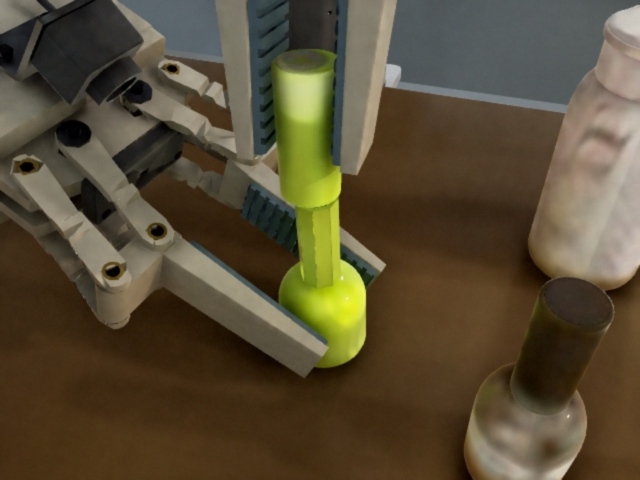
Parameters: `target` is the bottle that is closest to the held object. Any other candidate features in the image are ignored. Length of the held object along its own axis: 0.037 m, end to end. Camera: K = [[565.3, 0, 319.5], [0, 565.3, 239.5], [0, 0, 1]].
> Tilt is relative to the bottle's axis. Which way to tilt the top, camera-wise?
Toward the camera.
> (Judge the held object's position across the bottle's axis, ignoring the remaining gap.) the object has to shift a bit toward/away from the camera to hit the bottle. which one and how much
away, 3.8 mm
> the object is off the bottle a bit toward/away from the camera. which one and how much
toward, 3.8 mm
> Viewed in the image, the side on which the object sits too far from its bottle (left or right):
Left
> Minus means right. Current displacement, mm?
1.4 mm
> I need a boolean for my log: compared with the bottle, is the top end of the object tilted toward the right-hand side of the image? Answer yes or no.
yes
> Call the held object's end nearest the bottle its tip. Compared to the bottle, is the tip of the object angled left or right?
Left.
